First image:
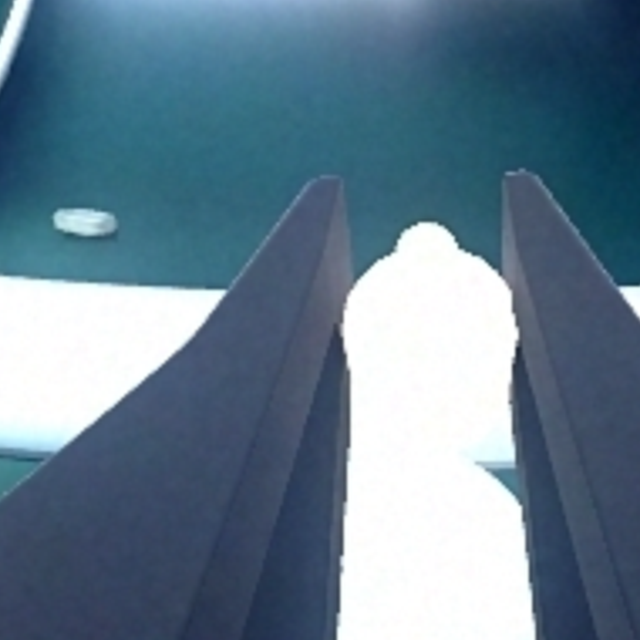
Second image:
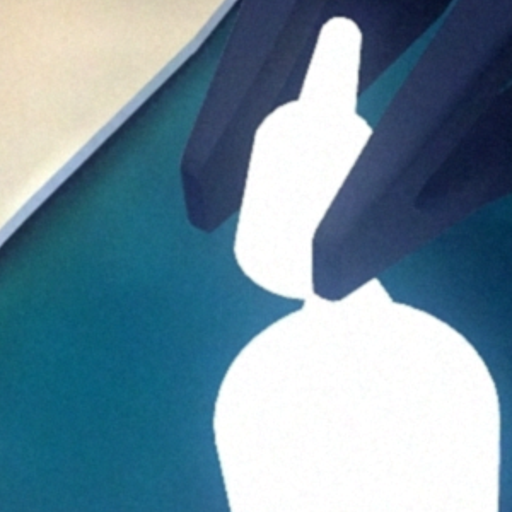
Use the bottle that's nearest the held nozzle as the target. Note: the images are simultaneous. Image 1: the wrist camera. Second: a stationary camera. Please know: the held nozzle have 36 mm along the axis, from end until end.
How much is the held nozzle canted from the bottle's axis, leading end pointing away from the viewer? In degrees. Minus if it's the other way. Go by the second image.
-4.0

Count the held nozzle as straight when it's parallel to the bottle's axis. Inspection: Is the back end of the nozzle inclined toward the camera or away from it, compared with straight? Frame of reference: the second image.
The back end is inclined 4.0° away from the camera.

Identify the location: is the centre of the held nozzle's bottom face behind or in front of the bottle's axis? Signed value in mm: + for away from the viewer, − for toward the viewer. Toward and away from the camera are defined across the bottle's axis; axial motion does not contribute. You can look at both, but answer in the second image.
-6

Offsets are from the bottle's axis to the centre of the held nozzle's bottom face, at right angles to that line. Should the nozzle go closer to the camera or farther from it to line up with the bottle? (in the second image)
Farther

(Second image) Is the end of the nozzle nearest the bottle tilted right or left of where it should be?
left

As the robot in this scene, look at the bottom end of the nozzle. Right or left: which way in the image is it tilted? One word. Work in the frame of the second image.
left
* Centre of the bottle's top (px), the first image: [402, 510]
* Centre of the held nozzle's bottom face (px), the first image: [432, 379]
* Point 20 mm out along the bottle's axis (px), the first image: [419, 440]
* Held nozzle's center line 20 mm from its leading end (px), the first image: [424, 314]
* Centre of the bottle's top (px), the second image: [347, 304]
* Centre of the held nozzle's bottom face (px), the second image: [297, 254]
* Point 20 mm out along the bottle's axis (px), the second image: [340, 209]
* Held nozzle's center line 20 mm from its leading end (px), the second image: [323, 138]
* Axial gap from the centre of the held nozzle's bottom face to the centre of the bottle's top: 18 mm
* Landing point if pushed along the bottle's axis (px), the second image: [307, 339]
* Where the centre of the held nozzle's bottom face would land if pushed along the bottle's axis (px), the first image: [415, 449]
